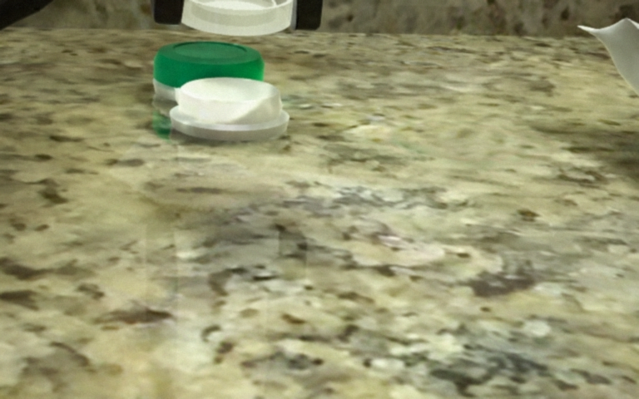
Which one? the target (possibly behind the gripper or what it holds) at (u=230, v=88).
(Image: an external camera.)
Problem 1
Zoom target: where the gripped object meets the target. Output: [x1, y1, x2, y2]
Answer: [160, 0, 340, 180]
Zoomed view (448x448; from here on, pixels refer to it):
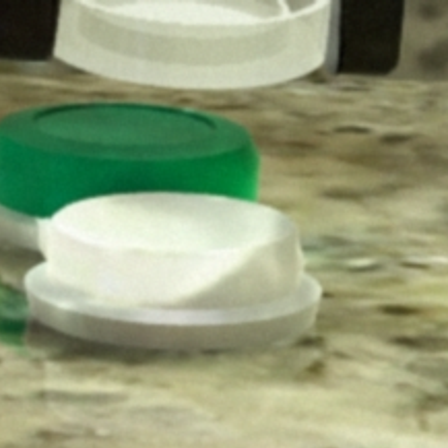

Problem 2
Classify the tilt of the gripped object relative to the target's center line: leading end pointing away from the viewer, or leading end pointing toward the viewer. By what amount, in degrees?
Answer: 6° away

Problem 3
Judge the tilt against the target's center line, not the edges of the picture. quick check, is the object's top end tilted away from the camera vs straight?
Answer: no

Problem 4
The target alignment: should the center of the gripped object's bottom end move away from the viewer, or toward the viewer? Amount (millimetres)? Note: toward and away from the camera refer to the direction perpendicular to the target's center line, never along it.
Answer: 1.7 mm toward

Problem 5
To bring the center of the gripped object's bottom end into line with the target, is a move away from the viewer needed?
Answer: No
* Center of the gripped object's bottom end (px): [183, 41]
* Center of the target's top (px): [175, 220]
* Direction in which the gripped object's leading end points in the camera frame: [-0.09, 0.90, 0.44]
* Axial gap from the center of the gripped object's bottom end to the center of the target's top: 19.3 mm
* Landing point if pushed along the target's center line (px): [176, 216]
